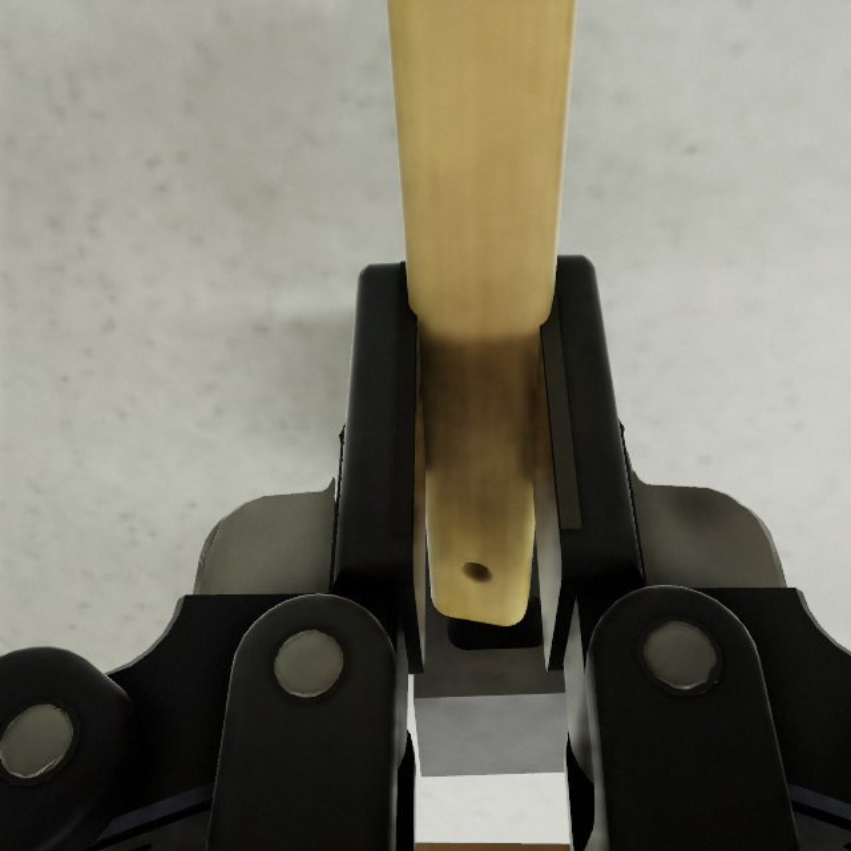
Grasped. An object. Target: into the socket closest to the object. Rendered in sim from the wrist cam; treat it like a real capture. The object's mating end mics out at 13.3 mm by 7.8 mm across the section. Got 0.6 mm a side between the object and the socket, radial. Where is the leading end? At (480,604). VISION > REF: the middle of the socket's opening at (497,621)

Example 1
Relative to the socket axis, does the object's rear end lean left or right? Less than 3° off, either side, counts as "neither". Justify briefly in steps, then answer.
Leading end at (480,604)
50 mm back along its center line: (481,321)
If it were straight, that would be at (482,319)
The difference has a component of 0.4 px left
At about 10.03 px/mm, that's 0.4 / 10.03 = 0.0 mm
Its rear end leans asin(0.0 / 50) = 0° that way
Final answer: neither
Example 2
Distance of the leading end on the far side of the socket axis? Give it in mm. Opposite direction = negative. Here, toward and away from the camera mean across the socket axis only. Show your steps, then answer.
Leading end at (480,604), socket at (497,621)
Gap along the axis ≈ 4.7 mm
Pushed straight in, it lands at (480,623)
Its miss has a component of 2.2 px towards the camera
Scale that way ≈ 5.99 px/mm
Offset = 2.2 / 5.99 = 0.4 mm
Final answer: -0.4
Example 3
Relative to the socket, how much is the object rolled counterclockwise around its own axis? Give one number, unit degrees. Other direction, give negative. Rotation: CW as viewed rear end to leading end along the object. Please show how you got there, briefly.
Across its leading end, its midline runs from (438,597) to (523,612)
Matched to the socket, that would run from (437,606) to (524,603)
So it's rolled about 14° clockwise
Final answer: -14
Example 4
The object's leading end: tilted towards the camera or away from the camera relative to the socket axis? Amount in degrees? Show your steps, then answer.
Leading end at (480,604)
50 mm back along its center line: (481,321)
If it were straight, that would be at (482,319)
The difference has a component of 2.3 px towards the camera
At about 6.16 px/mm, that's 2.3 / 6.16 = 0.4 mm
Its rear end leans asin(0.4 / 50) = 0° that way
Final answer: 0°
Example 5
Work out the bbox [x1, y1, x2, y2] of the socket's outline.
[446, 594, 549, 650]
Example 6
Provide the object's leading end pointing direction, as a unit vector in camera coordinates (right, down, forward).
[0.04, 0.71, 0.70]
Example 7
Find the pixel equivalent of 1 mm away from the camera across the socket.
6.0
